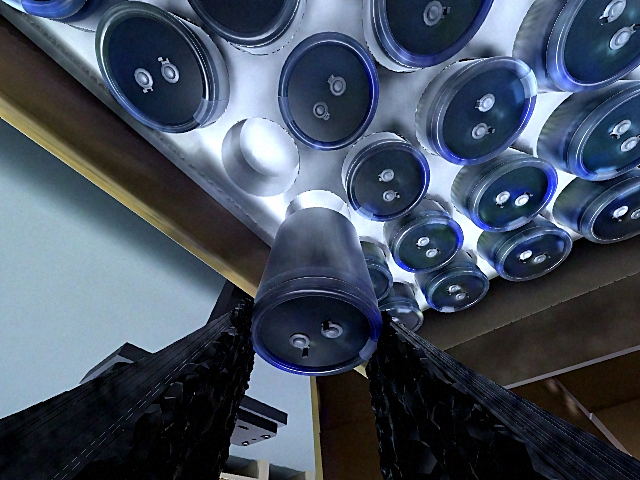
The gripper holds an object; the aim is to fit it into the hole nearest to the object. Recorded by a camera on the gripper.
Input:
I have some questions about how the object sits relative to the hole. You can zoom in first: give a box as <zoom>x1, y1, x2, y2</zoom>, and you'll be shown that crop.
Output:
<zoom>210, 130, 500, 420</zoom>
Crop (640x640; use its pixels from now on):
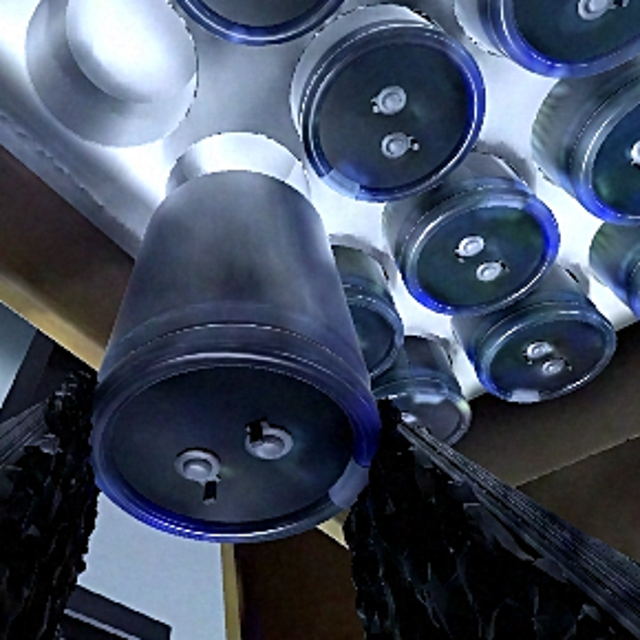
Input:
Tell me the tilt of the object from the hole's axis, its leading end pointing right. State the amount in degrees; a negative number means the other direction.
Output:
1
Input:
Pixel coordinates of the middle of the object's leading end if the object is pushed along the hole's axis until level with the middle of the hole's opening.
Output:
(236, 179)
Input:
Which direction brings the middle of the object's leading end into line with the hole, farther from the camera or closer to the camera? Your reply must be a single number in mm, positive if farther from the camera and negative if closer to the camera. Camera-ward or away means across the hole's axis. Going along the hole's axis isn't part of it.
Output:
7
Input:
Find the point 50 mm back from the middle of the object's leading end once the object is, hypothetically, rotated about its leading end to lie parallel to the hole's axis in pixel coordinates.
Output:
(236, 477)
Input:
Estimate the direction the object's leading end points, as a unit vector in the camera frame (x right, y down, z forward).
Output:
[0.00, -0.51, 0.86]
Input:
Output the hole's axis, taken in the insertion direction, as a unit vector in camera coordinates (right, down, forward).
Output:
[-0.01, -0.56, 0.83]
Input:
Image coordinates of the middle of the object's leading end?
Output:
(236, 252)
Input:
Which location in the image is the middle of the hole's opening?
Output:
(237, 202)
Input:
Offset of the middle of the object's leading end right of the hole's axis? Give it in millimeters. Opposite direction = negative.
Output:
0
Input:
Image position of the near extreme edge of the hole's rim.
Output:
(237, 132)
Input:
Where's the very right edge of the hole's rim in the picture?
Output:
(311, 201)
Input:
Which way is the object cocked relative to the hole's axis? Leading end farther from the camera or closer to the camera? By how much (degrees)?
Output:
farther, 4°
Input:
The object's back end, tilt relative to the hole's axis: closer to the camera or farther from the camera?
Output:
closer
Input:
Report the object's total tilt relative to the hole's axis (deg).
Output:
4°
